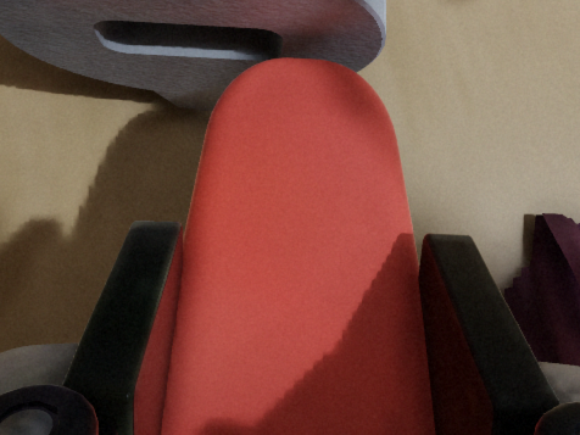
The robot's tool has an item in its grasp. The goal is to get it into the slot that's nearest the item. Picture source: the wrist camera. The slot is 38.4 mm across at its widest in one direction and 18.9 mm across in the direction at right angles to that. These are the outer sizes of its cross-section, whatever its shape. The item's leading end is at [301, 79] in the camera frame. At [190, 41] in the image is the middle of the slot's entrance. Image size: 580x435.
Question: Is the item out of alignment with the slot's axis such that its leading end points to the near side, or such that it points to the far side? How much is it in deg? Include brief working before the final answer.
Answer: If it were straight, the item would be seen about 72° from end-on
It's seen about 50° from end-on
Its rear end leans 72 - 50 = 22° to the near side, so its leading end points to the far side
=> far side, 22°
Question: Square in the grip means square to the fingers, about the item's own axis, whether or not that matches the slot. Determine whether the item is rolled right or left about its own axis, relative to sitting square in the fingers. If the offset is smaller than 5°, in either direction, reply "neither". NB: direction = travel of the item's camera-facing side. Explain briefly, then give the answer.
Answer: Across its leading end, its midline runs from [255, 77] to [346, 81]
Square in the fingers, that would run from [255, 77] to [346, 81]
So it's rolled about 0°
=> neither
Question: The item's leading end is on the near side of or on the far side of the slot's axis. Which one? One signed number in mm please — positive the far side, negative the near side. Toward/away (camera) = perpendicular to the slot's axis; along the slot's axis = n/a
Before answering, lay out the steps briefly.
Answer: Leading end at [301, 79], slot at [190, 41]
Gap along the axis ≈ 7.6 mm
Pushed straight in, it lands at [302, 44]
Its miss has a component of 4.4 px to the near side
Scale that way ≈ 1.71 px/mm
Offset = 4.4 / 1.71 = 2.6 mm
=> -2.6
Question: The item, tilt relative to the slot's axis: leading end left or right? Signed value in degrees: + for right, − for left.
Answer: 1
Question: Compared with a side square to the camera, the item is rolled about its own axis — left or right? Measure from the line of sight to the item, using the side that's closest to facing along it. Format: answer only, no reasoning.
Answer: right
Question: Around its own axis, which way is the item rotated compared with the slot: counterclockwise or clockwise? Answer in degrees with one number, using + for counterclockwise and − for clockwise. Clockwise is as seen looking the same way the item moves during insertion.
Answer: 1
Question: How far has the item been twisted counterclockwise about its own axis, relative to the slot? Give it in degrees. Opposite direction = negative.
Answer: 1
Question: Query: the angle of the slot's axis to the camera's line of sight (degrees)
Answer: 69°
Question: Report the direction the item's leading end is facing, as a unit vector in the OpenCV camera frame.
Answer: [0.02, -0.77, 0.64]
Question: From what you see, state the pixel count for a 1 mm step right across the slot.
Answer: 4.8
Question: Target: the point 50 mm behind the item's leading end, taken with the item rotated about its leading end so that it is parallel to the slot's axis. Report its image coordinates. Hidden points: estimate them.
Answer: [292, 340]
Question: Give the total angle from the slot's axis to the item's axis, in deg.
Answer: 23°
